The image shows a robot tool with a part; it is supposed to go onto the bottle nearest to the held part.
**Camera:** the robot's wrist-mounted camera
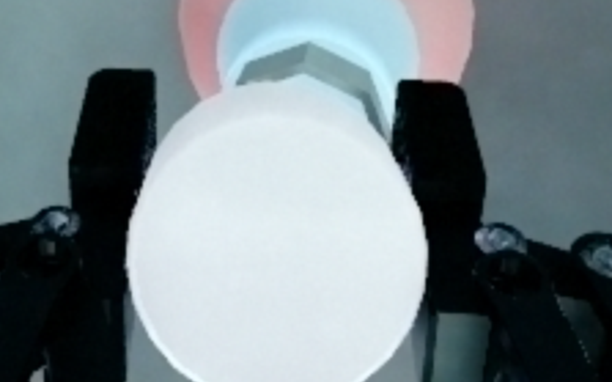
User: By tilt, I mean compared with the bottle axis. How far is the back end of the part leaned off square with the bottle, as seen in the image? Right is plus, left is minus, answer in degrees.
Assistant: 4°

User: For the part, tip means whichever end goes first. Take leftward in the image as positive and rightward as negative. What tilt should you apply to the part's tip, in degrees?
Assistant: -4°

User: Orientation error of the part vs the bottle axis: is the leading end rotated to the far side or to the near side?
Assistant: Far side
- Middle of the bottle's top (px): (299, 154)
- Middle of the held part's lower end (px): (273, 214)
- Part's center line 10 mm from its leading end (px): (275, 241)
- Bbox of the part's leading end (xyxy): [140, 80, 407, 348]
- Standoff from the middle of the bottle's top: 2.4 cm
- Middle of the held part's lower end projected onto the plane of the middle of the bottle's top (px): (287, 150)
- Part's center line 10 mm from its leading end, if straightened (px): (266, 249)
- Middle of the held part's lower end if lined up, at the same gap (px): (287, 219)
